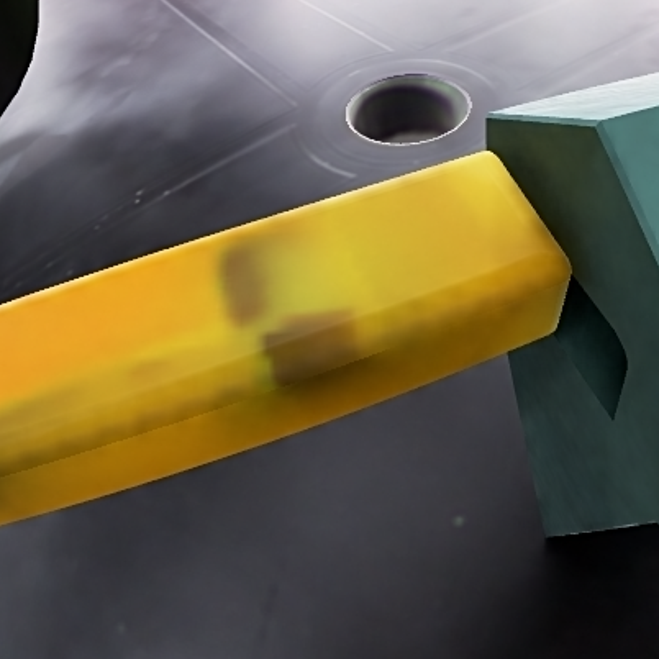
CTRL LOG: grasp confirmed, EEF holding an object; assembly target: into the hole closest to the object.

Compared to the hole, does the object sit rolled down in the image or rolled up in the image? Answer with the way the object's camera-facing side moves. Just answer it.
Down
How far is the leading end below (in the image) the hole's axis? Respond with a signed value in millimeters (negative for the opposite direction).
-11
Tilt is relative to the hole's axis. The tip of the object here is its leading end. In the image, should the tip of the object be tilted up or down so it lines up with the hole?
up
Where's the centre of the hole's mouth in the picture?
(571, 319)
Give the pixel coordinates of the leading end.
(531, 234)
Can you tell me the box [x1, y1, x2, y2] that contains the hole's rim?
[526, 218, 631, 422]
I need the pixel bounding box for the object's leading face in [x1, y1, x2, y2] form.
[494, 141, 579, 329]
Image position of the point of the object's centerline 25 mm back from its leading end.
(328, 296)
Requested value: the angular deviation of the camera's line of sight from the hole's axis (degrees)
69
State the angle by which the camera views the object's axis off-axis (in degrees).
69
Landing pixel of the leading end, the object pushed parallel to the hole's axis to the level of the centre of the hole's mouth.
(544, 230)
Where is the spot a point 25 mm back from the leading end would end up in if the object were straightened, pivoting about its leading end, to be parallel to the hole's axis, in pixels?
(330, 304)
